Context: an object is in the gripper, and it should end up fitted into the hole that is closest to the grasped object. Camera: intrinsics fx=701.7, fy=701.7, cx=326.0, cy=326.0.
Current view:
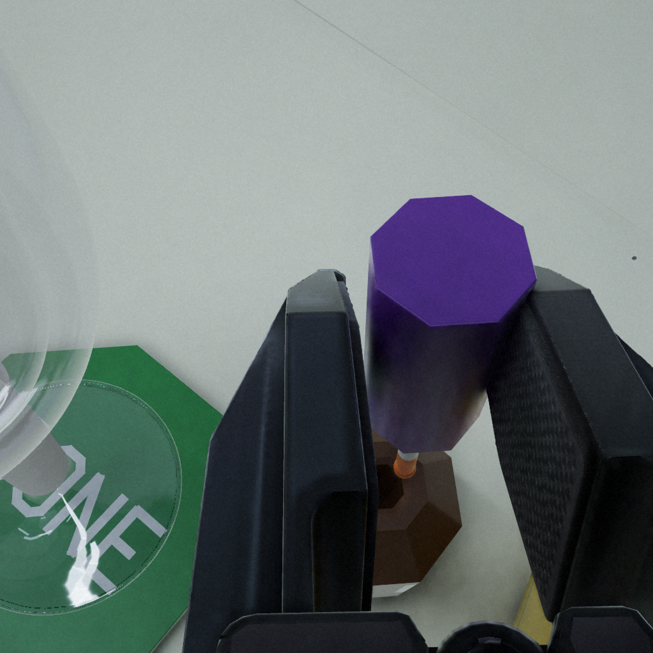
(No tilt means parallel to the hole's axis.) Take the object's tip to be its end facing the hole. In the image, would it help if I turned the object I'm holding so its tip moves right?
No

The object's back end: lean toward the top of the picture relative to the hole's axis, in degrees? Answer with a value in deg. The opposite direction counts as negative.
3

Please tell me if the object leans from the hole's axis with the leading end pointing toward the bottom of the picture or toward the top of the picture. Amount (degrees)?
3 degrees down

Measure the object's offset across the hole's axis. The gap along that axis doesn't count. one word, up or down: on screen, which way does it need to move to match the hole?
up
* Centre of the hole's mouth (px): [381, 485]
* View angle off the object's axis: 19 degrees
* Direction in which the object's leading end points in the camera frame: [0.02, 0.50, 0.87]
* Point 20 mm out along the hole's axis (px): [395, 463]

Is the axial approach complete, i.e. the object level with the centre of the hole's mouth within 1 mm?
No
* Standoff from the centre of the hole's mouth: 29 mm
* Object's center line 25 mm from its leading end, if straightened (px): [429, 433]
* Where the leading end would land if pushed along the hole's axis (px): [382, 501]
